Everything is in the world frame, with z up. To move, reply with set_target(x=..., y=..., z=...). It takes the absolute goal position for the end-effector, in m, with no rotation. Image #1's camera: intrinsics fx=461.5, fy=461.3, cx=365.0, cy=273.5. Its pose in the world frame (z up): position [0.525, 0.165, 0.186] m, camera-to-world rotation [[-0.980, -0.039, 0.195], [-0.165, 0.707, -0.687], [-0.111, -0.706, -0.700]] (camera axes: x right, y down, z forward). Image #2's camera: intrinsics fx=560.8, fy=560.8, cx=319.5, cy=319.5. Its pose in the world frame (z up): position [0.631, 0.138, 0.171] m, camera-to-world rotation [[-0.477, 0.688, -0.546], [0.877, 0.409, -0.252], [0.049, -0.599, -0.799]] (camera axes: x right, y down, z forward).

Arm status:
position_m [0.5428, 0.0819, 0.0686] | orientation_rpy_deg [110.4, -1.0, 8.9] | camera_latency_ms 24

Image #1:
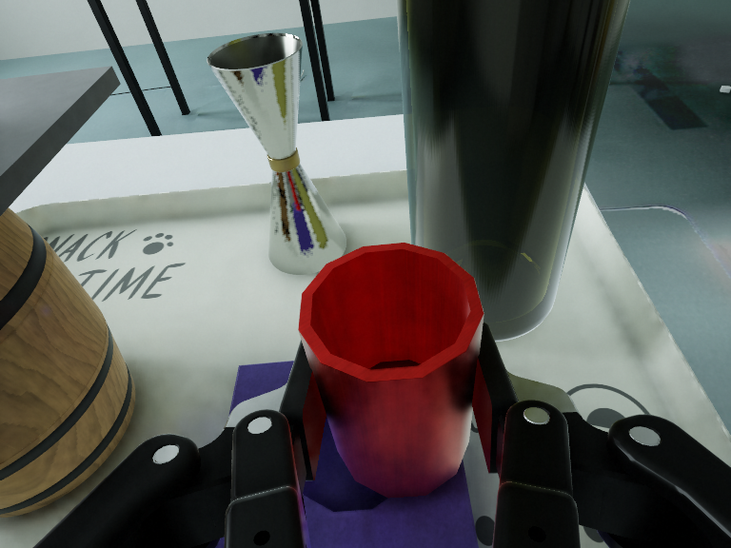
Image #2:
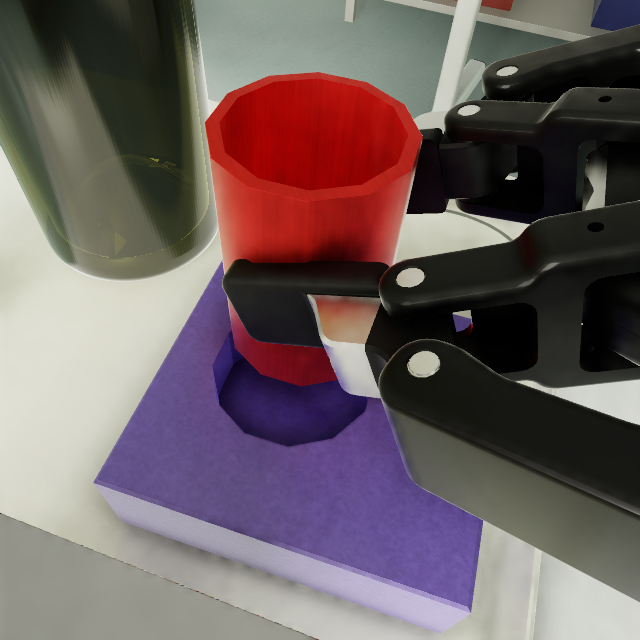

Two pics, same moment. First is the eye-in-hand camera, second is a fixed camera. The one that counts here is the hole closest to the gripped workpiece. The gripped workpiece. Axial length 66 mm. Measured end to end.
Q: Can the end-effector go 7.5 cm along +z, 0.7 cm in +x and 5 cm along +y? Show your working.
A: Now at [0.5428, 0.0819, 0.0686]
Move by [0.0070, 0.0500, 0.0750]
x: 0.5428 + 0.0070 = 0.5498
y: 0.0819 + 0.0500 = 0.1319
z: 0.0686 + 0.0750 = 0.1436
=> set_target(x=0.5498, y=0.1319, z=0.1436)
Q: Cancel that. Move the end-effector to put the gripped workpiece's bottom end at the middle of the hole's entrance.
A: set_target(x=0.5592, y=0.0874, z=0.0680)
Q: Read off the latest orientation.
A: [110.4, -1.0, 8.9]
